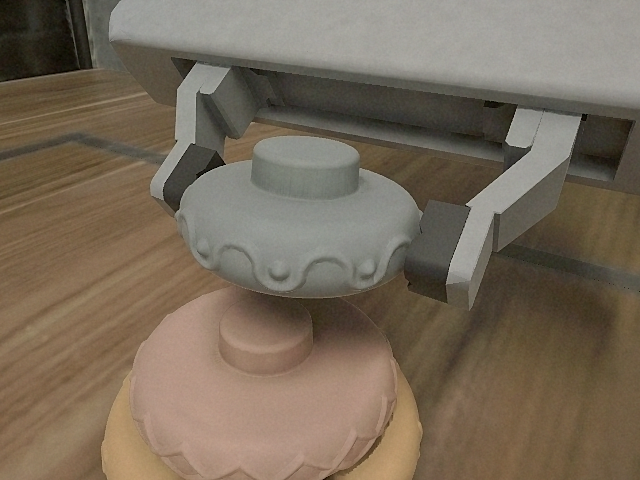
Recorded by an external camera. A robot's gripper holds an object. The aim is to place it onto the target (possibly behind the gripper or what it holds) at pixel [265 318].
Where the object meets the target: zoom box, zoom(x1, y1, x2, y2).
zoom(90, 90, 410, 410)
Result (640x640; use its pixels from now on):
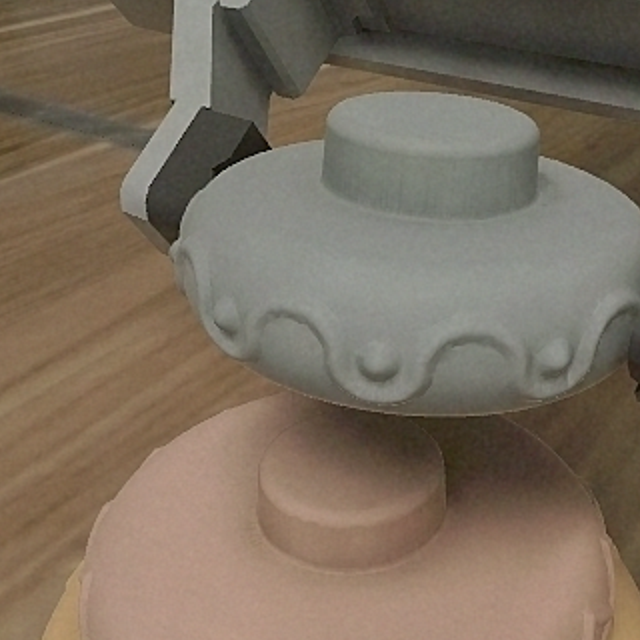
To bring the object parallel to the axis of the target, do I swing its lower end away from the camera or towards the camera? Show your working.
If it were straight, the object would be seen about 61° from end-on
It's seen about 64° from end-on
Its rear end leans 64 - 61 = 3° away from the camera, so its lower end points towards the camera
Answer: Away
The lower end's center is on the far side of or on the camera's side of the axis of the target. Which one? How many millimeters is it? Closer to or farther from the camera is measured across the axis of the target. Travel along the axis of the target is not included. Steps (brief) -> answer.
Lower end at (420, 314), target at (351, 456)
Gap along the axis ≈ 21.2 mm
Pushed straight on, it lands at (418, 445)
Its miss has a component of 10.2 px away from the camera
Scale that way ≈ 4.35 px/mm
Offset = 10.2 / 4.35 = 2.3 mm
Answer: Far side, 2.3 mm
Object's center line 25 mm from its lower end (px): (433, 129)
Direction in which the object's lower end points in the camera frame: [-0.08, 0.91, 0.41]
